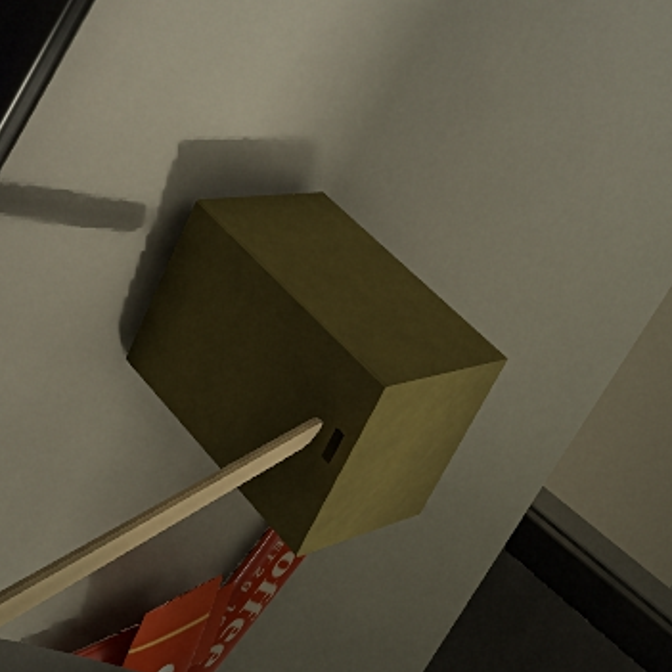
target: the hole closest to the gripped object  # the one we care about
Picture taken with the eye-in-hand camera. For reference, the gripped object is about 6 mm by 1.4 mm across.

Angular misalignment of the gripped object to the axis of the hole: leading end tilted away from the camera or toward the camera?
Away
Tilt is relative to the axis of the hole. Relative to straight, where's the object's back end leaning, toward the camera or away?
It's leaning toward the camera.
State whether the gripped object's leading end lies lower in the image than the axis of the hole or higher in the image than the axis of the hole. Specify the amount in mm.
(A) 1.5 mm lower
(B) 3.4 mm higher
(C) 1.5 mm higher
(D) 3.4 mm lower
B
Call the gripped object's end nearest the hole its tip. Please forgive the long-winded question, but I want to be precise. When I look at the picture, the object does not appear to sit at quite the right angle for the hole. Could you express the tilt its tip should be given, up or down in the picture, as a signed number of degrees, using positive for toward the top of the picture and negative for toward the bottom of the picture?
-7°
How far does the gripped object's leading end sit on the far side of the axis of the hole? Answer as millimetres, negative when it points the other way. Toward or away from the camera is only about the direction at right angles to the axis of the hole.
+1.0
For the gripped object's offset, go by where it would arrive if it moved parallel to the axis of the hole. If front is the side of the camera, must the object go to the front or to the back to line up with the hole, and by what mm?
To the front, 1.0 mm.
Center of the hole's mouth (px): (332, 445)
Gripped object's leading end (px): (315, 428)
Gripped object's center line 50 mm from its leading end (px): (160, 517)
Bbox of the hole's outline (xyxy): [321, 426, 344, 464]
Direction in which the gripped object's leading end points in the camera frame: [0.40, -0.02, 0.92]
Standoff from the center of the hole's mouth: 2.2 mm
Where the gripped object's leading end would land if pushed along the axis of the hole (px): (323, 426)
